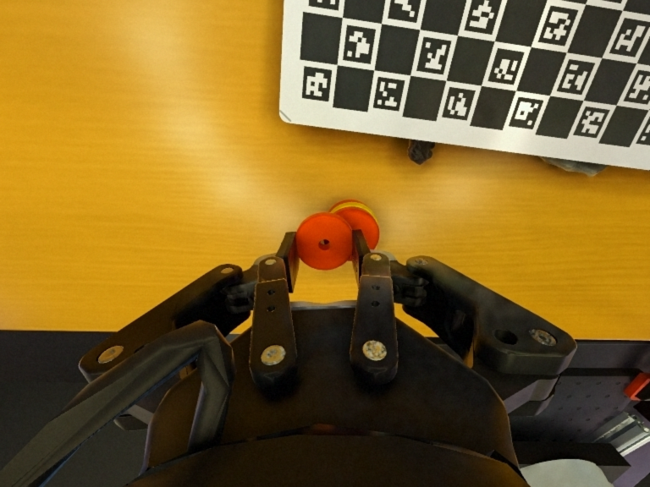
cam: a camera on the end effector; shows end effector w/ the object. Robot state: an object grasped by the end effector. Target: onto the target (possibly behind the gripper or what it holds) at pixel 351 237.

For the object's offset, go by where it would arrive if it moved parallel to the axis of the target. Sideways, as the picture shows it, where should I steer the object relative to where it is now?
Further right
